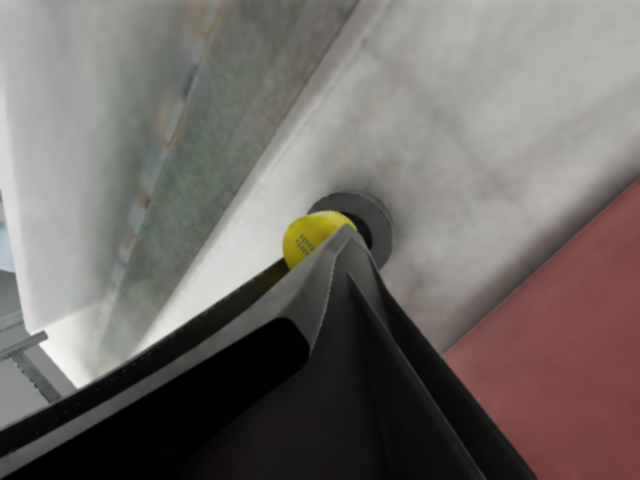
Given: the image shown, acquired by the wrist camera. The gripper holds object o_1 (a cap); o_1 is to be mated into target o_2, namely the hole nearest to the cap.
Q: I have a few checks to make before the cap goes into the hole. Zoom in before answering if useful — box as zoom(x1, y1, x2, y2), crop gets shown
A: zoom(280, 140, 430, 290)
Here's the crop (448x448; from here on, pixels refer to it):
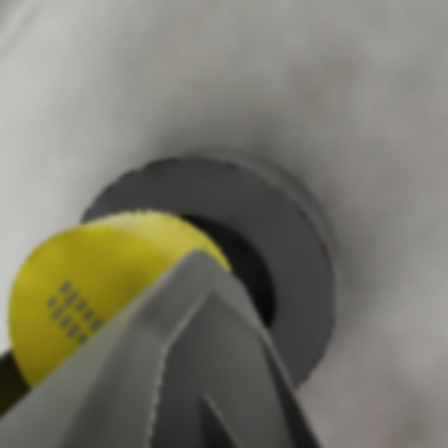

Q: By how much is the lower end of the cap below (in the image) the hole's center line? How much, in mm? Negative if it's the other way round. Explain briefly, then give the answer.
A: Leading end at (148, 305), hole at (189, 298)
Gap along the axis ≈ 24.5 mm
Pushed straight in, it lands at (188, 265)
Its miss has a component of 32.8 px up in the image
Scale that way ≈ 4.63 px/mm
Offset = 32.8 / 4.63 = 7.1 mm
So: -7.1

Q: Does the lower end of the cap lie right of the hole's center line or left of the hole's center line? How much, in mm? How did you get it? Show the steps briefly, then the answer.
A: Leading end at (148, 305), hole at (189, 298)
Gap along the axis ≈ 24.5 mm
Pushed straight in, it lands at (188, 265)
Its miss has a component of 2.7 px left
Scale that way ≈ 4.77 px/mm
Offset = 2.7 / 4.77 = 0.6 mm
So: left, 0.6 mm

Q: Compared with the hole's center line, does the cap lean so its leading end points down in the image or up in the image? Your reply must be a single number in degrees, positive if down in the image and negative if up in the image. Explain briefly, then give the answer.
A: Leading end at (148, 305)
10 mm back along its center line: (122, 320)
If it were straight, that would be at (126, 327)
The difference has a component of 5.7 px up in the image
At about 6.01 px/mm, that's 5.7 / 6.01 = 0.9 mm
Its tail end leans asin(0.9 / 10) = 5° that way, so its leading end points down in the image
So: +5

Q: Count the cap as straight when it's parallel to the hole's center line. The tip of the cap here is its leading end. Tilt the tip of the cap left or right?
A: Left
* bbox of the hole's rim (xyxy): [112, 215, 274, 374]
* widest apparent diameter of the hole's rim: 169 px
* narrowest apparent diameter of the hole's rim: 152 px
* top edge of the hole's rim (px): (193, 215)
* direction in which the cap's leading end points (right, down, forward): [0.44, -0.22, 0.87]
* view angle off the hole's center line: 25 degrees
